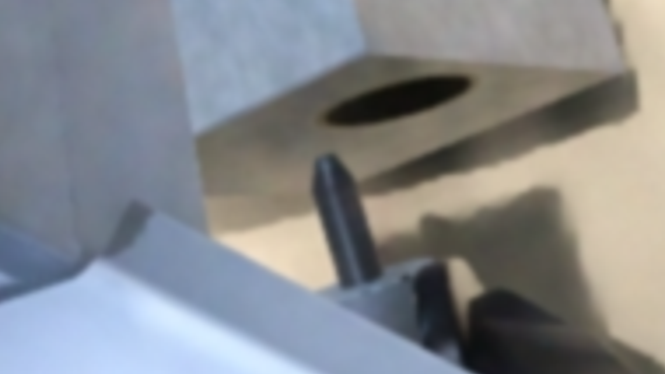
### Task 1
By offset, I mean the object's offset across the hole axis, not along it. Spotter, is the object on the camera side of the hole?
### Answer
Yes
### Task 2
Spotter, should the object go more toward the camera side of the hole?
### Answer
No
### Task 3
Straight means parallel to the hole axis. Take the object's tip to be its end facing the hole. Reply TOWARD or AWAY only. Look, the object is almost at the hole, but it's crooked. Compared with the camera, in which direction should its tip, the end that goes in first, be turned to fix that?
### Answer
AWAY
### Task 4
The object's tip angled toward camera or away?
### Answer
toward
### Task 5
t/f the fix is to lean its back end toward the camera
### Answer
true
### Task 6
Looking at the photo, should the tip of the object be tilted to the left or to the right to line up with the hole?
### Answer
To the right.
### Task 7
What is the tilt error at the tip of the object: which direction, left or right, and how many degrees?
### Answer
Left, 3.1°
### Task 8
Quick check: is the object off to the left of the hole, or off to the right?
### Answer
It's off to the left.
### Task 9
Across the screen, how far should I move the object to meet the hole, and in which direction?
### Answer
11.6 mm to the right
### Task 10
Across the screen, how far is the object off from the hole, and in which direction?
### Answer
11.6 mm to the left
